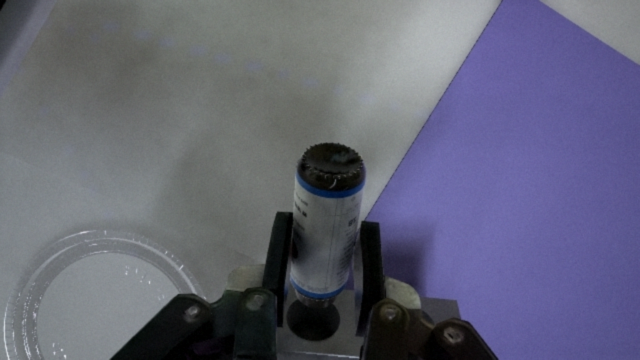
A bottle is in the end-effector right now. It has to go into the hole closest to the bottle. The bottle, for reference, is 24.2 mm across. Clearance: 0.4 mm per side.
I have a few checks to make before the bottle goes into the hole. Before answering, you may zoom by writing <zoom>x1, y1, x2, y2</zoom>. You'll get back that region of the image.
<zoom>100, 60, 400, 360</zoom>
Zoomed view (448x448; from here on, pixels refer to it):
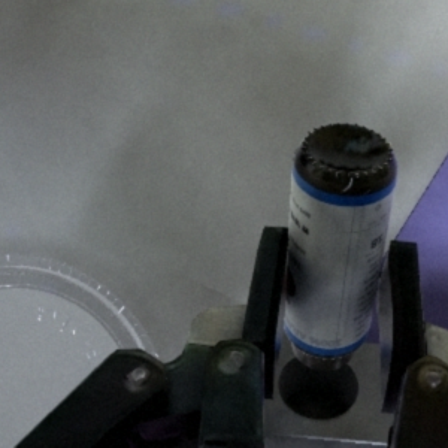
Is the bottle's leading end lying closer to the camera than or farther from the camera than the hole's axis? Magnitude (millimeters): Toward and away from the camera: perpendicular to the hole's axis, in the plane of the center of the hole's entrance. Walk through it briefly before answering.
Leading end at (323,344), hole at (318,384)
Gap along the axis ≈ 23.4 mm
Pushed straight in, it lands at (317,394)
Its miss has a component of 9.9 px closer to the camera
Scale that way ≈ 2.71 px/mm
Offset = 9.9 / 2.71 = 3.7 mm
Answer: closer, 3.7 mm
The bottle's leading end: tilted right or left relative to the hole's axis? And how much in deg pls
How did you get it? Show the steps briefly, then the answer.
Leading end at (323,344)
50 mm back along its center line: (339,214)
If it were straight, that would be at (341,210)
The difference has a component of 1.3 px left
At about 4.11 px/mm, that's 1.3 / 4.11 = 0.3 mm
Its back end leans asin(0.3 / 50) = 0° that way
Answer: 0 degrees
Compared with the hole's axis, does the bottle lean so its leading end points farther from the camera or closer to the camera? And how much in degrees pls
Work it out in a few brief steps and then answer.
If it were straight, the bottle would be seen about 40° from end-on
It's seen about 38° from end-on
Its back end leans 40 - 38 = 2° closer to the camera, so its leading end points farther from the camera
Answer: farther, 2 degrees
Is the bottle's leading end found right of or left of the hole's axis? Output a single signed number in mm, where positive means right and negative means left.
0.0
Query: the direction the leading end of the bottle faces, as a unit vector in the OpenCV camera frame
[-0.08, 0.78, 0.63]
